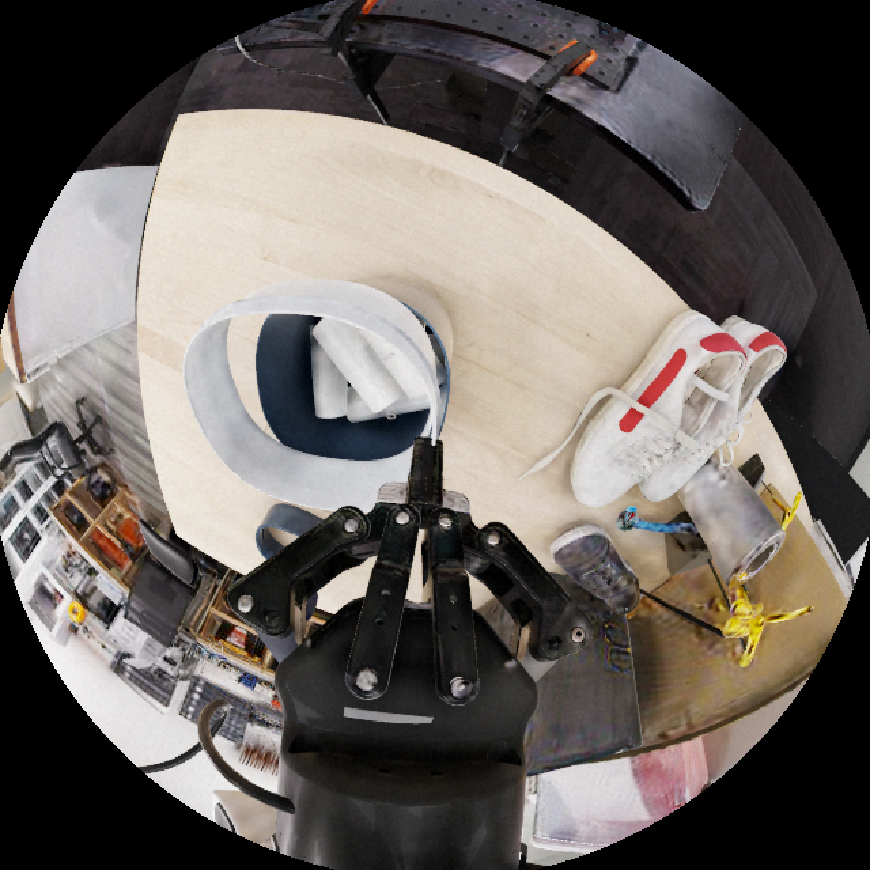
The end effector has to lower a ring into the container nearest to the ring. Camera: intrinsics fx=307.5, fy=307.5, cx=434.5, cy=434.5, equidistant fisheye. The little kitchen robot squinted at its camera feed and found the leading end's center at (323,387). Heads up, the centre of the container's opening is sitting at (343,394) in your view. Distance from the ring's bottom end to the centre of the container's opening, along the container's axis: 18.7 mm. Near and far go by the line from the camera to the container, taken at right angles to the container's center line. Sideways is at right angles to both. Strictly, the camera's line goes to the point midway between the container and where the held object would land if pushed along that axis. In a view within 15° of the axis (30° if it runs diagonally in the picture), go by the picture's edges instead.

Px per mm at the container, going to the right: 1.5
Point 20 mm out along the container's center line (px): (331,409)
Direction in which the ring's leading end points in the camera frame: [0.04, -0.70, 0.71]
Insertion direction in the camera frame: [0.08, -0.54, 0.84]
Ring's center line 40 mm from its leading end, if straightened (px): (291,422)
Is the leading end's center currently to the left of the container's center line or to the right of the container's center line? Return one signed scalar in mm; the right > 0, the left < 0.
-12.1
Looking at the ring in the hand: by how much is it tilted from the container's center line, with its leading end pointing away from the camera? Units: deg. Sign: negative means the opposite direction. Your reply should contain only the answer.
-7
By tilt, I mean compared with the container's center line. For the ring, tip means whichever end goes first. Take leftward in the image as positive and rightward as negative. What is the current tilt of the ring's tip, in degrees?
10°
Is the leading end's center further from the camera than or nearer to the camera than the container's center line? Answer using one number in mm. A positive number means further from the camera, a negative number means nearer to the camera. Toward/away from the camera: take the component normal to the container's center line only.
-7.3
